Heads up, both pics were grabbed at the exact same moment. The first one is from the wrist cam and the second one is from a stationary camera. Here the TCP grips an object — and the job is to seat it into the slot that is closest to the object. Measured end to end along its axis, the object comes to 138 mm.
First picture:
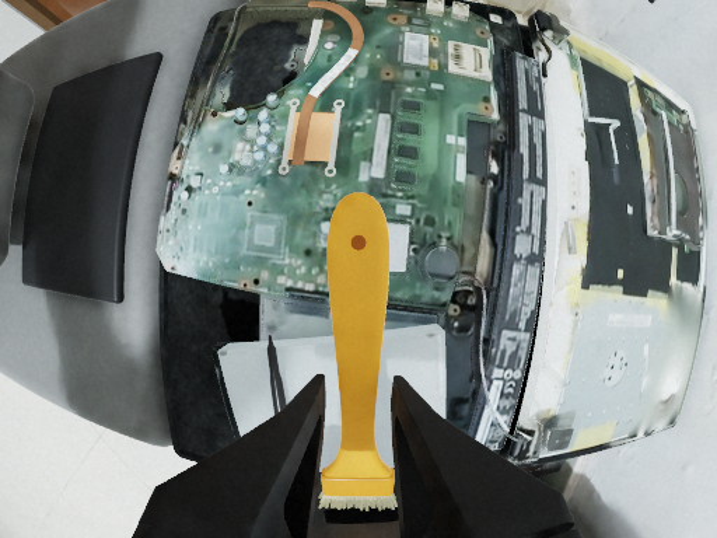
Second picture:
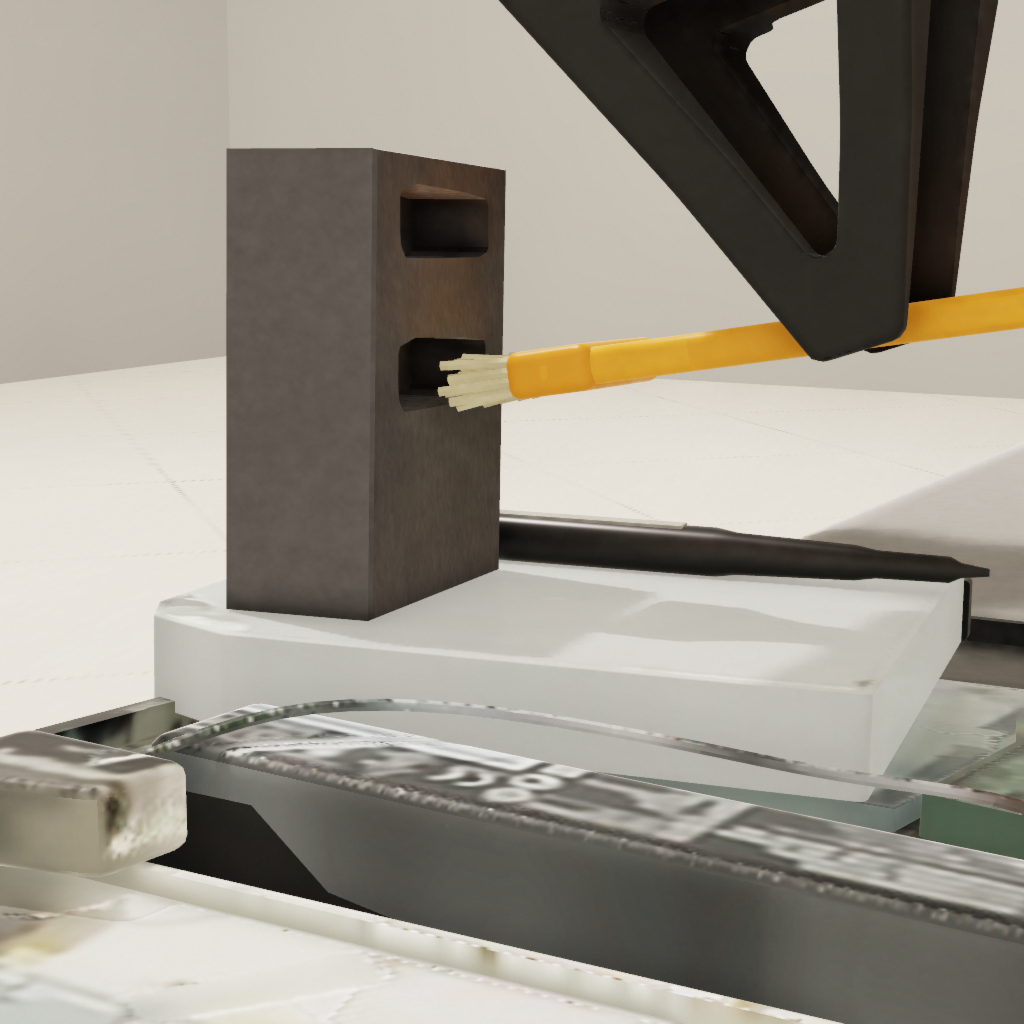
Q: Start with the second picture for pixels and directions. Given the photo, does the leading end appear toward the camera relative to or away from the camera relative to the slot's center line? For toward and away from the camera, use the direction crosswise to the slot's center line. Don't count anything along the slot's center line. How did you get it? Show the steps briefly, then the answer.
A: The second picture: leading end at (485, 380), slot at (444, 370)
The first picture: leading end at (358, 505), slot at (364, 515)
Let g be the gap along the axis, d the offset away from the second picture's camera, and s the offset downward in the second picture
s ≈ 1.4 mm
In the second picture it looks 7.0 mm out along the axis: 0.93 g + 0.37 d = 7.0
In the first picture it looks -2.1 mm across the axis (right is positive): -0.99 d + 0.16 s = -2.1
Solving: g = 6.6 mm, d = 2.3 mm
Final answer: away

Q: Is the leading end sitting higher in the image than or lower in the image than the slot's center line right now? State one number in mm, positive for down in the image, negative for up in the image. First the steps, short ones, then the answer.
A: Leading end at (485, 380), slot at (444, 370)
Gap along the axis ≈ 6.6 mm
Pushed straight in, it lands at (449, 379)
Its miss has a component of 8.0 px down in the image
Scale that way ≈ 5.84 px/mm
Offset = 8.0 / 5.84 = 1.4 mm
Final answer: 1.4

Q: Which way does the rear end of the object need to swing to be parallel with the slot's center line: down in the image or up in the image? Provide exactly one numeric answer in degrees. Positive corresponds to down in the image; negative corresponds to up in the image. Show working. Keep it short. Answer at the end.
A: Leading end at (485, 380)
50 mm back along its center line: (763, 342)
If it were straight, that would be at (773, 391)
The difference has a component of 48.9 px up in the image
At about 6.23 px/mm, that's 48.9 / 6.23 = 7.8 mm
Its rear end leans asin(7.8 / 50) = 9° that way, so its leading end points down in the image
Final answer: 9

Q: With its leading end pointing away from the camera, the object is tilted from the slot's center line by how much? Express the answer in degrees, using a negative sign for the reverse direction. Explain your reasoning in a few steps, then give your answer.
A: If it were straight, the object would be seen about 69° from end-on
It's seen about 63° from end-on
Its rear end leans 69 - 63 = 6° toward the camera, so its leading end points away from the camera
Final answer: 6

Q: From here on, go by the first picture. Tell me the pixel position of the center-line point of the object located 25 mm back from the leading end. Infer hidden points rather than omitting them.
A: (358, 473)

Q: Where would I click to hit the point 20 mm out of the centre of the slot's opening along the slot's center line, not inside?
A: (360, 487)

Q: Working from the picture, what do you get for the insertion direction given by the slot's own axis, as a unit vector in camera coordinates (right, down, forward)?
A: [0.10, 0.99, 0.04]

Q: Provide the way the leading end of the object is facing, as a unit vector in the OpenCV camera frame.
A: [0.00, 0.98, 0.20]

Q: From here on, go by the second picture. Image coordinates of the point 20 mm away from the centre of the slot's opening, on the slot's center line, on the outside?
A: (555, 375)

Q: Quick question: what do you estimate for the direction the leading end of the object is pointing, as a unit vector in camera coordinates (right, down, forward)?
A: [-0.89, 0.09, 0.44]

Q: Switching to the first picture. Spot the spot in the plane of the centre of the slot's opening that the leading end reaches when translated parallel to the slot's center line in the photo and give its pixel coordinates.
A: (359, 513)

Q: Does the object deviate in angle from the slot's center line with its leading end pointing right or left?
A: left

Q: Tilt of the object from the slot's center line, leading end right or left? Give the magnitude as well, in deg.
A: left, 5 degrees

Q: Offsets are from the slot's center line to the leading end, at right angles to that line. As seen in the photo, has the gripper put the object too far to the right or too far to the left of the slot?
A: It has put it too far to the left.
